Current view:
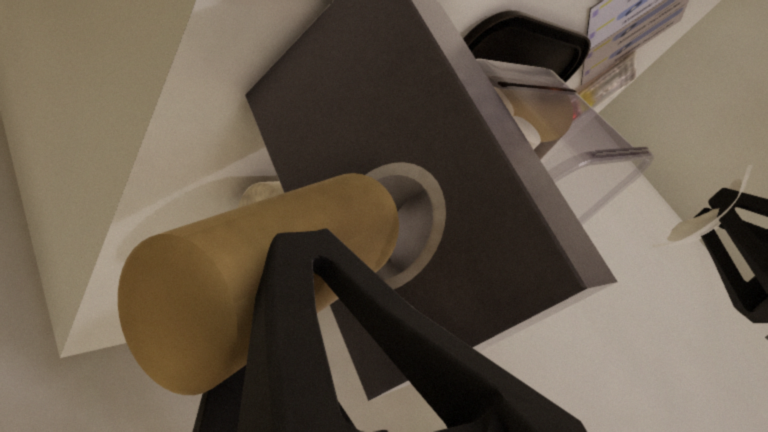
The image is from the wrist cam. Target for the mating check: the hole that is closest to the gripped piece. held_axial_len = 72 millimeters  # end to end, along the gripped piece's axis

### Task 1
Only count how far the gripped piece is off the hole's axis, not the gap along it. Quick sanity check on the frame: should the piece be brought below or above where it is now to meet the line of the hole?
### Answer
Above
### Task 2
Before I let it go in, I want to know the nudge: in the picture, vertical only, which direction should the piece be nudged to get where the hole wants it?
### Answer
Up
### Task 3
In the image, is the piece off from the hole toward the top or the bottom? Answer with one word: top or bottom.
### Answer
bottom
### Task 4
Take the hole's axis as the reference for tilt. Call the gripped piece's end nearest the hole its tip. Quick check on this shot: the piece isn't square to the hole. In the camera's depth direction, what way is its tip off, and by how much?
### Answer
Away from the camera, 5°
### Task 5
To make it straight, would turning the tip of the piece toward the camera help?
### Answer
Yes
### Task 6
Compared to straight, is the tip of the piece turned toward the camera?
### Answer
No
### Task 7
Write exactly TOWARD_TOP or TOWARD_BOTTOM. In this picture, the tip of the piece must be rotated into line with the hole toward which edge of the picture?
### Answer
TOWARD_BOTTOM
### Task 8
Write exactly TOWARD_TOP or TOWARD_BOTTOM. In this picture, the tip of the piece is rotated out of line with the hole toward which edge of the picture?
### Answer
TOWARD_TOP
